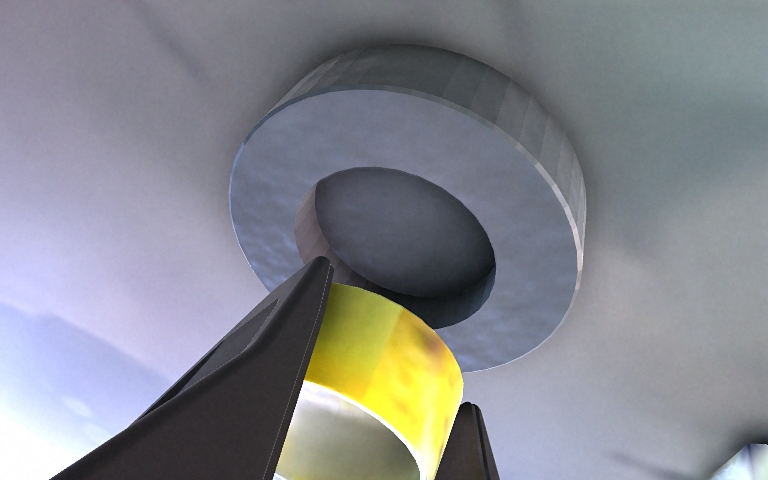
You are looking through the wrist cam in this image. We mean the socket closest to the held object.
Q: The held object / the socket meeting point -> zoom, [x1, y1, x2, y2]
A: [240, 50, 670, 480]
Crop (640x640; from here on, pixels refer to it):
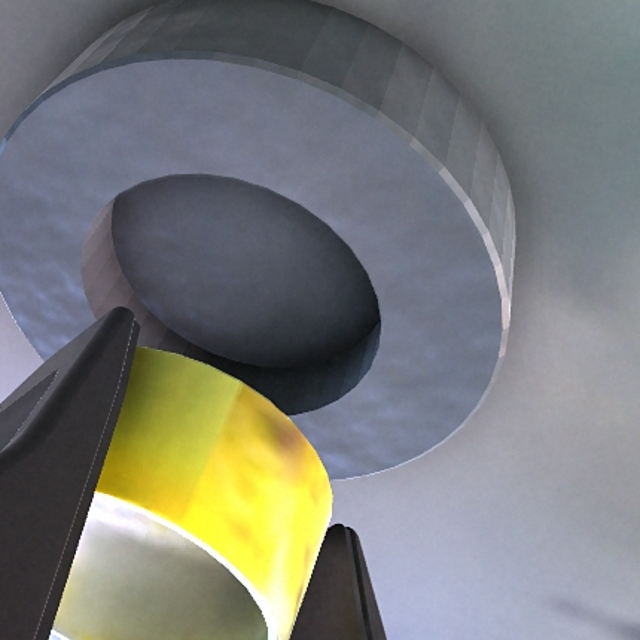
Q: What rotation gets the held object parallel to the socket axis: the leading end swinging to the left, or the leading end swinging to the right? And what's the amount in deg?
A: Left, 0.5°
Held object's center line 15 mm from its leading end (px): (125, 568)
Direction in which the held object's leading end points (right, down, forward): [0.32, -0.63, 0.71]
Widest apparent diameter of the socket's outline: 314 px
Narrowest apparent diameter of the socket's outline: 224 px
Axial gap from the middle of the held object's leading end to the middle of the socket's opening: 22 mm
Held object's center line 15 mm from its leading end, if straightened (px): (127, 567)
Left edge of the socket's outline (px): (82, 244)
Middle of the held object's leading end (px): (175, 459)
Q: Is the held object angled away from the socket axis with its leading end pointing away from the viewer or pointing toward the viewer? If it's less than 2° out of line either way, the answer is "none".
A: none
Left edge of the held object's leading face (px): (29, 390)
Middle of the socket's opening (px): (224, 308)
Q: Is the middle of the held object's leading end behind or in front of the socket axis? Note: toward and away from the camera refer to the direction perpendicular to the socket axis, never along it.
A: Behind
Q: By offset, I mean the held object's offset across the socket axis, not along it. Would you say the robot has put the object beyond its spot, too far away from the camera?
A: Yes
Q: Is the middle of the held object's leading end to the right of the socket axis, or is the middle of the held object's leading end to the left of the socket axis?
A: Right
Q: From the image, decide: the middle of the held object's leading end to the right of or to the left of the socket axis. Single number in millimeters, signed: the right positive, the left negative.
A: 2
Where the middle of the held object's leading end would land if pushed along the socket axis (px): (228, 339)
